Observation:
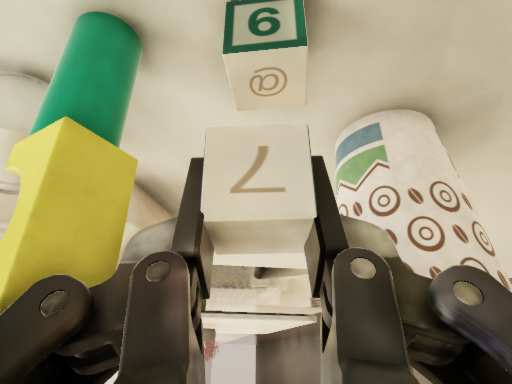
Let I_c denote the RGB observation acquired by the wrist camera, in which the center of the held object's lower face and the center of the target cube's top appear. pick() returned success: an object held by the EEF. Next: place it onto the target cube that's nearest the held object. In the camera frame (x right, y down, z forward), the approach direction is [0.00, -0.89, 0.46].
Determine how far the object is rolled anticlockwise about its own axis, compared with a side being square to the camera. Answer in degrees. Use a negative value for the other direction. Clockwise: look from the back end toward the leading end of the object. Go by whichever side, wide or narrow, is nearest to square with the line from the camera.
+1
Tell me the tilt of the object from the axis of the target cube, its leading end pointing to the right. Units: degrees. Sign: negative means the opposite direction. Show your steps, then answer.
Leading end at (258, 153)
30 mm back along its center line: (259, 239)
If it were straight, that would be at (258, 239)
The difference has a component of 1.5 px to the right
At about 3.44 px/mm, that's 1.5 / 3.44 = 0.4 mm
Its back end leans asin(0.4 / 30) = 1° that way, so its leading end points to the left
So: -1
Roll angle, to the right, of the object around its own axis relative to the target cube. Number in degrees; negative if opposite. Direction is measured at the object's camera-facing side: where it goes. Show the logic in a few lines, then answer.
Across its leading end, its midline runs from (213, 154) to (303, 152)
Matched to the target cube, that would run from (213, 156) to (303, 149)
So it's rolled about 5° to the right
So: +5
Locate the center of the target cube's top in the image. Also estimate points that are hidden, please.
(268, 82)
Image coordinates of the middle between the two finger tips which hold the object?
(258, 178)
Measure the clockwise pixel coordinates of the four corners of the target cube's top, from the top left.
(221, 53), (308, 44), (307, 106), (236, 112)
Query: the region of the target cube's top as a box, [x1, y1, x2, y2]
[221, 44, 308, 112]
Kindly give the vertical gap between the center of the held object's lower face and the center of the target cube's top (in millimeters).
34.0 mm
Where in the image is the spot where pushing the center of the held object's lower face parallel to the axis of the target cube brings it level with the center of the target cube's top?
(258, 79)
